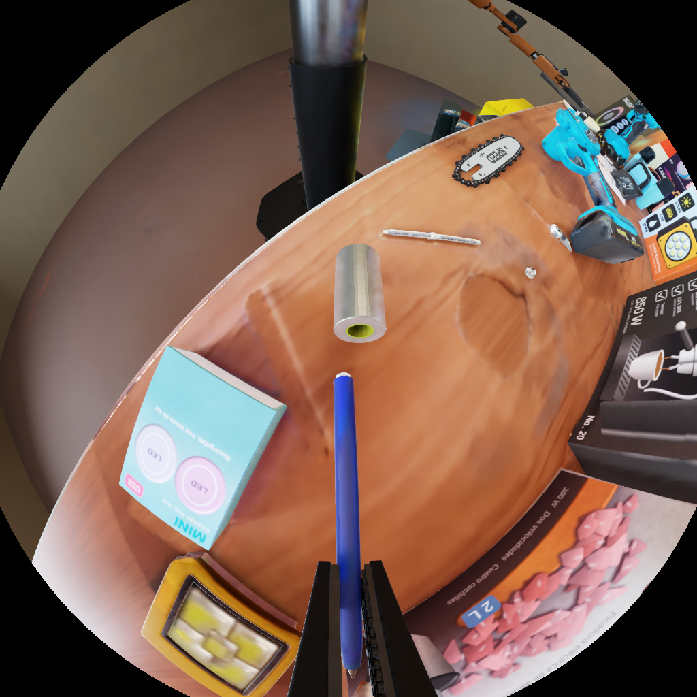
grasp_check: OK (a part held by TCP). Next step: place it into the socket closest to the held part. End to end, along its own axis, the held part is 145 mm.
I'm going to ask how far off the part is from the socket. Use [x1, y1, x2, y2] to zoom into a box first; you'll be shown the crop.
[260, 270, 430, 440]
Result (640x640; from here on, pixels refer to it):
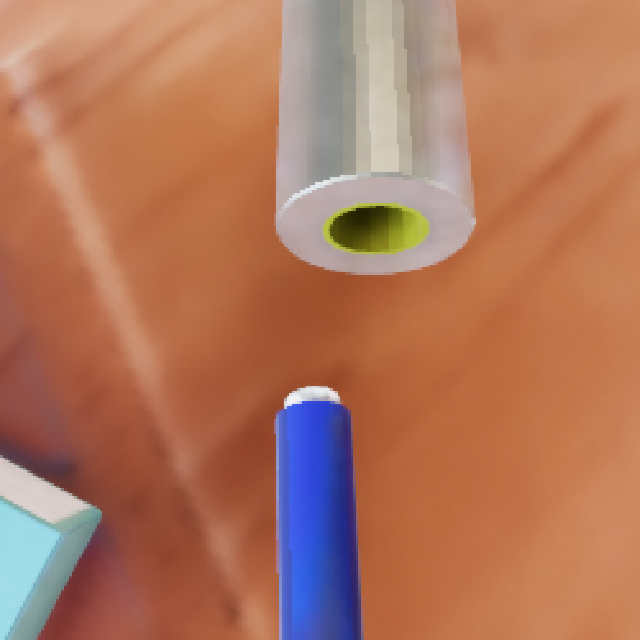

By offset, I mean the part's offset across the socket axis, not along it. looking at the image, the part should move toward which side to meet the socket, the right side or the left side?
the right side

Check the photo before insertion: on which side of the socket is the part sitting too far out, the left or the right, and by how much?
The left, 8.5 mm

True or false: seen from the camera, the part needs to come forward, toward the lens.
False

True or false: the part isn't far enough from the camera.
True

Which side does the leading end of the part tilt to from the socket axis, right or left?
Left

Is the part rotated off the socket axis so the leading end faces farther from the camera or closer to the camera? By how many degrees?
Farther, 7 degrees

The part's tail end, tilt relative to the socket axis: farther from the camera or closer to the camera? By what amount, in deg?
Closer, 7 degrees
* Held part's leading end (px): (313, 398)
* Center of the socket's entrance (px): (375, 230)
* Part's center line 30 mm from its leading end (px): (319, 634)
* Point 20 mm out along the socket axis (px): (379, 363)
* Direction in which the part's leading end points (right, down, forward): [-0.03, -0.84, 0.55]
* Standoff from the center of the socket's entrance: 26.2 mm
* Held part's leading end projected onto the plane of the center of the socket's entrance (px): (314, 216)
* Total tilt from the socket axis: 8 degrees
